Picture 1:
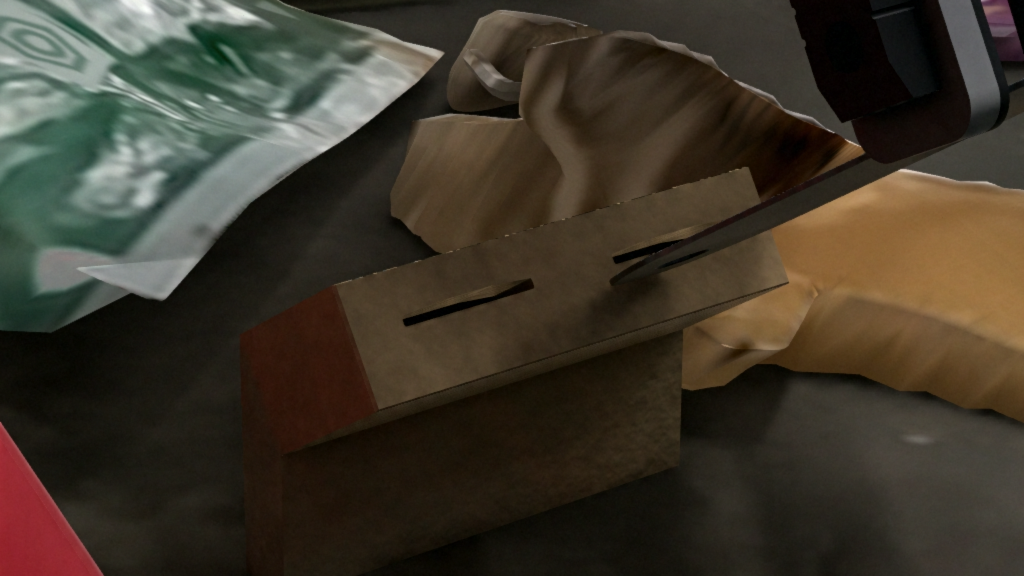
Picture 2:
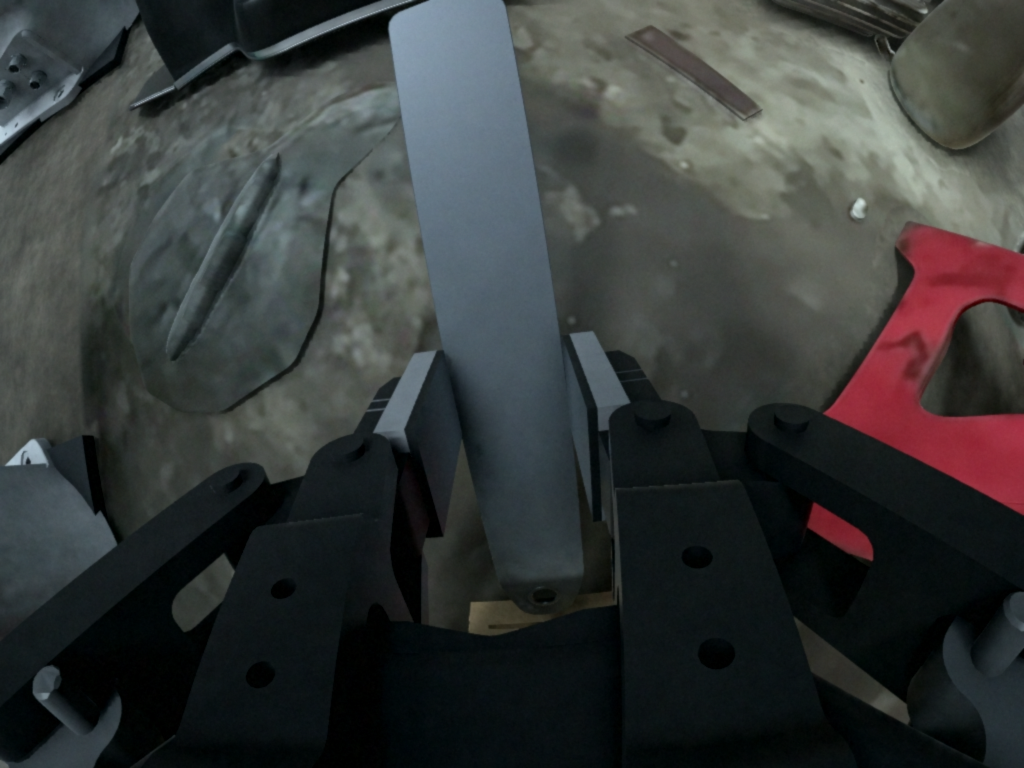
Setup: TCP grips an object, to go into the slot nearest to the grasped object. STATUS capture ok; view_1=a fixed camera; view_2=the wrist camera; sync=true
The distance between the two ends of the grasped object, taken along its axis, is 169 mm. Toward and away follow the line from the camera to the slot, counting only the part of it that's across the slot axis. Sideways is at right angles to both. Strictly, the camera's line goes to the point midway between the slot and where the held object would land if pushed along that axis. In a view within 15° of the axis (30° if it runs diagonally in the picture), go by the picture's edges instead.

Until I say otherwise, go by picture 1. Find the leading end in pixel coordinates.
(638, 276)
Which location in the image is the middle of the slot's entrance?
(673, 239)
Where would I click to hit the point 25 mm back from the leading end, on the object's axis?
(738, 229)
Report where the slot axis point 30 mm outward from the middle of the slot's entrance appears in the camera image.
(786, 186)
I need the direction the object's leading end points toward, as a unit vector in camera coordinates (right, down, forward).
[-0.53, 0.26, 0.81]
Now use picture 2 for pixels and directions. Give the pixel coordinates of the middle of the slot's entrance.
(522, 625)
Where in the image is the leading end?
(547, 613)
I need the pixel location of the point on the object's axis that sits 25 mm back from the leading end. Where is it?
(539, 568)
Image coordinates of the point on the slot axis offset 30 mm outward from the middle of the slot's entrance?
(514, 570)
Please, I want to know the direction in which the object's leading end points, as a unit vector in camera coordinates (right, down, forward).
[0.14, 0.87, 0.48]
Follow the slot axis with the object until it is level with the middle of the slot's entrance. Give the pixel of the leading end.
(547, 614)
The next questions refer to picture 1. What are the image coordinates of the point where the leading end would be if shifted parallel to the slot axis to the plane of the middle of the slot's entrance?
(636, 277)
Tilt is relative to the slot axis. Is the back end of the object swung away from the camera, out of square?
Yes
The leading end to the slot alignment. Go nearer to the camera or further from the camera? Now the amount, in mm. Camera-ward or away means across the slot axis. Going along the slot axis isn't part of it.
9.0 mm further
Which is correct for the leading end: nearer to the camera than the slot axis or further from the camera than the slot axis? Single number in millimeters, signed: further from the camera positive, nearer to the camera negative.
-9.0
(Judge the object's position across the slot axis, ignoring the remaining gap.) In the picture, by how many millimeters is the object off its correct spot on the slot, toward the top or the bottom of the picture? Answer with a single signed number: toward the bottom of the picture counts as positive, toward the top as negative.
+2.7 mm
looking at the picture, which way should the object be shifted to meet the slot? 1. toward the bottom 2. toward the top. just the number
2
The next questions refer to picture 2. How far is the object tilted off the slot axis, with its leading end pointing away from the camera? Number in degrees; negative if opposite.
0
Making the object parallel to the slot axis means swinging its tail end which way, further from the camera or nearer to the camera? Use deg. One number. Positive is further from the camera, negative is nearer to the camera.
0
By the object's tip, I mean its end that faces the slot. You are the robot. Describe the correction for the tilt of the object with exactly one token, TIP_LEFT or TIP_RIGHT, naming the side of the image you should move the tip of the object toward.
TIP_LEFT
